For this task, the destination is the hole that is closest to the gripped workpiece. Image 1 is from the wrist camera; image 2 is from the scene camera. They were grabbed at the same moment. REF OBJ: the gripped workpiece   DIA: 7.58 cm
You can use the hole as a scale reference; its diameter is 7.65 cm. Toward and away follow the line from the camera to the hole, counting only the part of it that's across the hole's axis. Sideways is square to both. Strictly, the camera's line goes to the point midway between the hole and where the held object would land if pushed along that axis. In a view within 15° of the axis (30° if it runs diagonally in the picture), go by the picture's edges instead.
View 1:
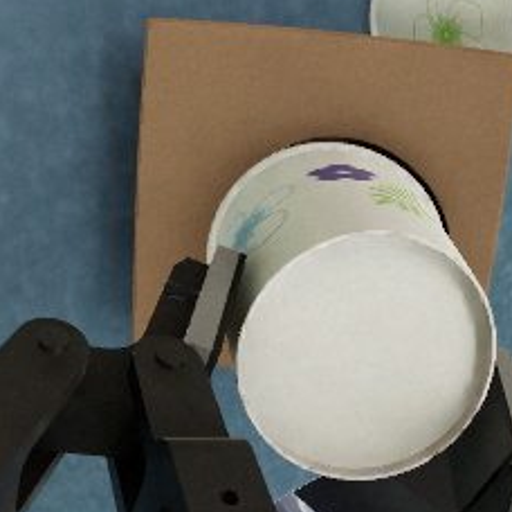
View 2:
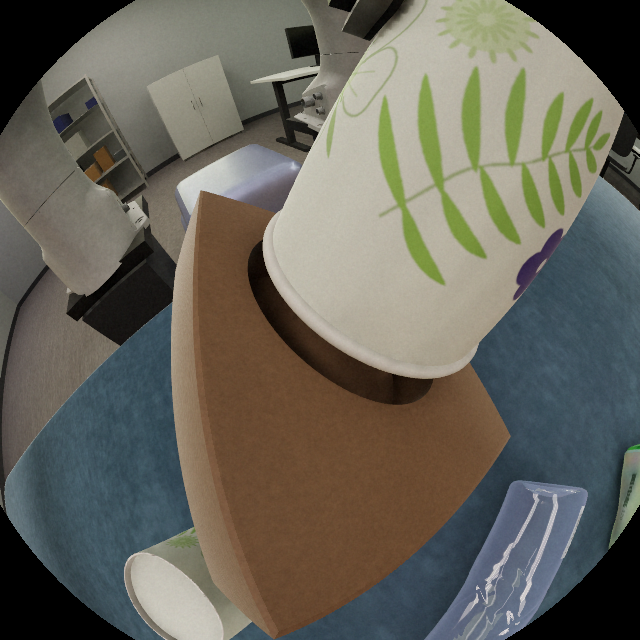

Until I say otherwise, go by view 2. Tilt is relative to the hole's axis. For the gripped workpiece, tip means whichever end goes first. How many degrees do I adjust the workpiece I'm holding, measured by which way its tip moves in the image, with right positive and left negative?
-6.5°
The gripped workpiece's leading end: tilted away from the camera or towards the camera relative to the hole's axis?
away
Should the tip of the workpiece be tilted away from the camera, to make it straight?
No
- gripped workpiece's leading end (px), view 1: [327, 260]
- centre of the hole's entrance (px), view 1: [335, 249]
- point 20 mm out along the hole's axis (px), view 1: [324, 265]
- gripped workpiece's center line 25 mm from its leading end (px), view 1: [335, 281]
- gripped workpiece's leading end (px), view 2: [384, 271]
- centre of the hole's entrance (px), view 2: [355, 303]
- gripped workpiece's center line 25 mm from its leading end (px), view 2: [427, 206]
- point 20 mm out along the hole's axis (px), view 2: [394, 259]
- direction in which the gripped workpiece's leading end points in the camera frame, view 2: [-0.32, 0.59, 0.74]
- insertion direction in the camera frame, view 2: [-0.53, 0.64, 0.56]
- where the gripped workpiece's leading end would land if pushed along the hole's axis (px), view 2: [356, 303]
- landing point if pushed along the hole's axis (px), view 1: [335, 248]
